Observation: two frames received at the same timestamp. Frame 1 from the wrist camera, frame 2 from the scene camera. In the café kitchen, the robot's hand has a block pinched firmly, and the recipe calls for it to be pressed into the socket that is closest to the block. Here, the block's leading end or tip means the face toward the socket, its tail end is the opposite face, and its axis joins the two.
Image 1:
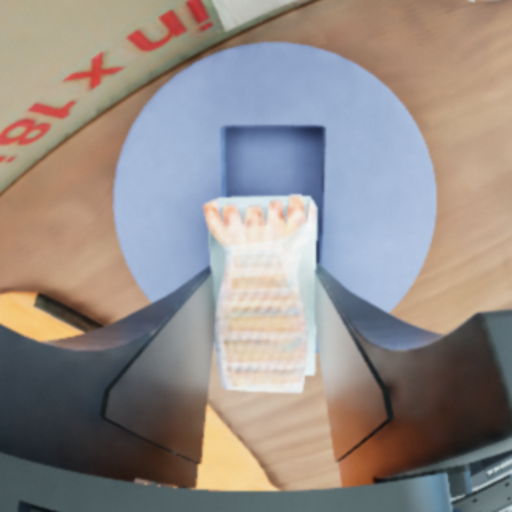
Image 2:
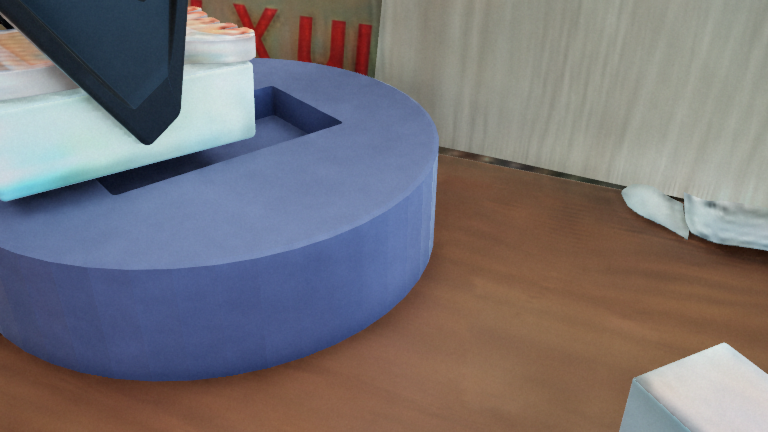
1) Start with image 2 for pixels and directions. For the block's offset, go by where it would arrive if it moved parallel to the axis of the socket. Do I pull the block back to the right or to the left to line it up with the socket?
right
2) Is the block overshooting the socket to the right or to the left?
left
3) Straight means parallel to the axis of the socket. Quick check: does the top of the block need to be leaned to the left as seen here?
Yes.
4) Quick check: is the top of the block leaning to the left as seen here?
No.
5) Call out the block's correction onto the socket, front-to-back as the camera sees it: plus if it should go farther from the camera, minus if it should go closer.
+6.5 mm
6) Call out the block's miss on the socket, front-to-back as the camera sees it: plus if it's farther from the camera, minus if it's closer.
-6.5 mm
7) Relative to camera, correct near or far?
Far
